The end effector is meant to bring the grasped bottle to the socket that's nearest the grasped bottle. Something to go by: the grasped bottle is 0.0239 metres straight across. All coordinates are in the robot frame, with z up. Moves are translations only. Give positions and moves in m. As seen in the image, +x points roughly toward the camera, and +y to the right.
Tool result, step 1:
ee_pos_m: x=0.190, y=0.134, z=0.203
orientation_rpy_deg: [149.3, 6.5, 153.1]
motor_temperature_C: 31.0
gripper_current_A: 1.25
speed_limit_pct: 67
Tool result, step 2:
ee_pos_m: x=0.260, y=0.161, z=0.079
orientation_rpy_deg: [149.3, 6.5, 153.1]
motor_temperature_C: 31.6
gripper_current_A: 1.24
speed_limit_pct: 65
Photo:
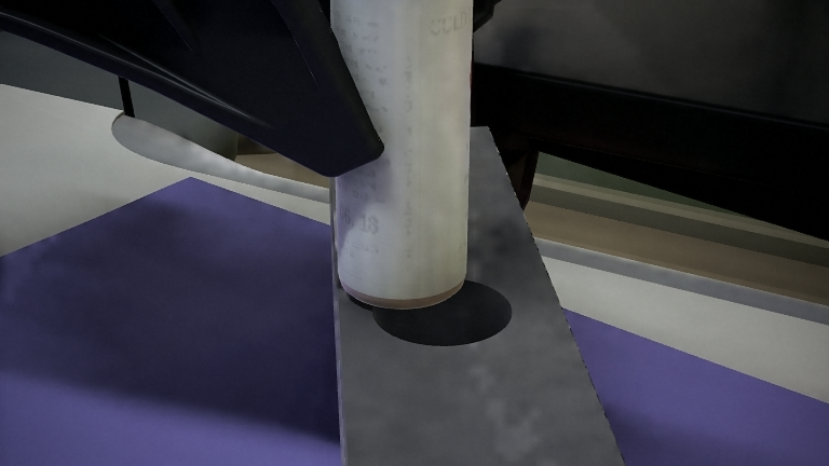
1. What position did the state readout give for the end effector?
x=0.260, y=0.161, z=0.079

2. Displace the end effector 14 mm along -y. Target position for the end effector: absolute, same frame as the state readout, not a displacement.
x=0.260, y=0.147, z=0.079

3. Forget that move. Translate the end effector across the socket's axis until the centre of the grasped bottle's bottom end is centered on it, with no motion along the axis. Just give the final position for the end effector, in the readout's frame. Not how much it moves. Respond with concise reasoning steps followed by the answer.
Now at x=0.260, y=0.161, z=0.079
Move by x=0.009, y=0.008, z=0.000
x: 0.260 + 0.009 = 0.269
y: 0.161 + 0.008 = 0.169
z: 0.079 + 0.000 = 0.079
Answer: x=0.269, y=0.169, z=0.079
